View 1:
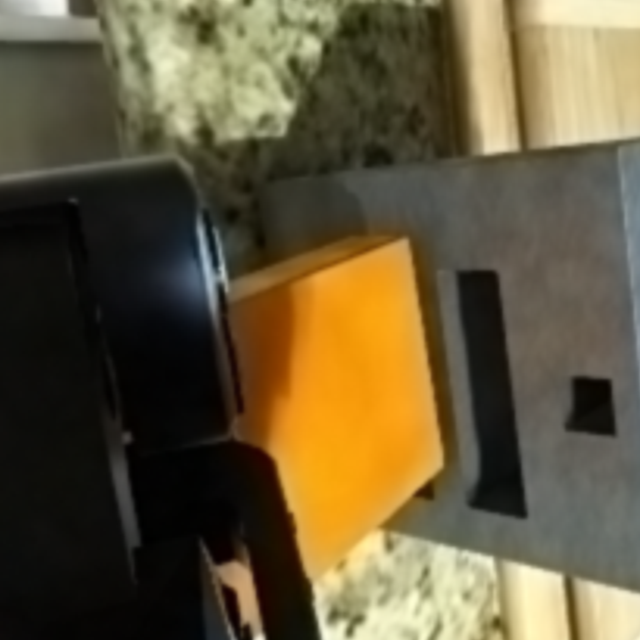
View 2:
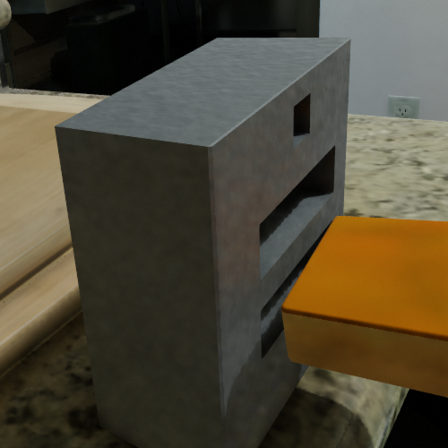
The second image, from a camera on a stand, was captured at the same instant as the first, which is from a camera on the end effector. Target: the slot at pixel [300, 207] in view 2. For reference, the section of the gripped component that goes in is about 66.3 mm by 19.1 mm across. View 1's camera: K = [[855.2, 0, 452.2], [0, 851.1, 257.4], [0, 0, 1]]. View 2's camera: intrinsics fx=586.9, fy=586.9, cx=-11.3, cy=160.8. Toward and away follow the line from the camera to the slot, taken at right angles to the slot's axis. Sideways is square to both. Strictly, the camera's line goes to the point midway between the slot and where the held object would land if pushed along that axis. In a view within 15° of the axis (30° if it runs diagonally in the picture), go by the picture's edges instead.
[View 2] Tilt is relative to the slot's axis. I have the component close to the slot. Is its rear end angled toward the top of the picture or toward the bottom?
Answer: Top
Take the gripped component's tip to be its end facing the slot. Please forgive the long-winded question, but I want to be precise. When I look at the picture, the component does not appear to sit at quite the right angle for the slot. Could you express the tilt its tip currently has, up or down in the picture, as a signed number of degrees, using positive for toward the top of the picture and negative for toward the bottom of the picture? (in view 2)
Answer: -8.6°
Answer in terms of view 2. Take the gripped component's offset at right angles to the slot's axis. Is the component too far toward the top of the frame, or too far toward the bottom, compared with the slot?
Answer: Too far toward the bottom
